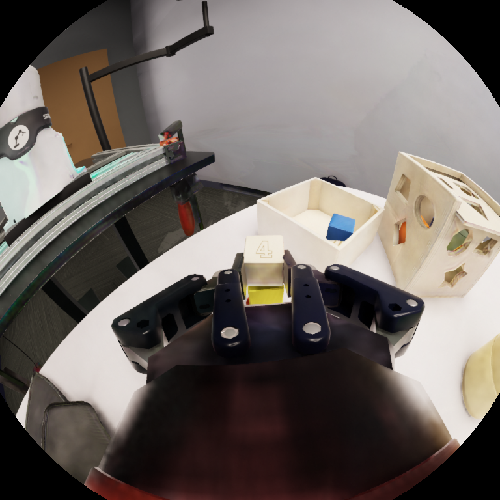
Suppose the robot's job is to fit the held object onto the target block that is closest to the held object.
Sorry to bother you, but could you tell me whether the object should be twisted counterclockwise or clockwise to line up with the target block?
Counterclockwise
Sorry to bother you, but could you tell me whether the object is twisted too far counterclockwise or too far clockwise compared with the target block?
Clockwise
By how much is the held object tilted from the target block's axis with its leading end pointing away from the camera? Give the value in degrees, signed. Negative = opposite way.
1
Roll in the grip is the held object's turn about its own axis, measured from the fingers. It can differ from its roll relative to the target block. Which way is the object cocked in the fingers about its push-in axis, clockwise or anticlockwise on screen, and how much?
clockwise, 5°
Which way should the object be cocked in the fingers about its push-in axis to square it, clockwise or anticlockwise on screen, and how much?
anticlockwise, 5°
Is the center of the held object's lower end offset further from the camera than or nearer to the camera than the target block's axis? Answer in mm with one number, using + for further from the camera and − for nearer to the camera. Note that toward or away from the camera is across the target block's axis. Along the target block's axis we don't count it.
-0.2
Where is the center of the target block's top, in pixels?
(264, 275)
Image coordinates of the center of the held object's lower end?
(265, 272)
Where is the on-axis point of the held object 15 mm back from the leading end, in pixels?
(264, 260)
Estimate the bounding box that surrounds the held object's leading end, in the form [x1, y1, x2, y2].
[246, 259, 283, 286]
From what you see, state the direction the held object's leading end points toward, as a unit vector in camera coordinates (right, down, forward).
[0.09, 0.72, 0.69]
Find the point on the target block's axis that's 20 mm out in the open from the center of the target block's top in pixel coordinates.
(264, 259)
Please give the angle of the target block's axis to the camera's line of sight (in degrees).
40
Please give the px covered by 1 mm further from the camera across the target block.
0.9
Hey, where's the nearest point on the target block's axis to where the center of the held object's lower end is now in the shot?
(264, 272)
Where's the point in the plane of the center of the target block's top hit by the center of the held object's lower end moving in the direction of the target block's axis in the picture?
(265, 275)
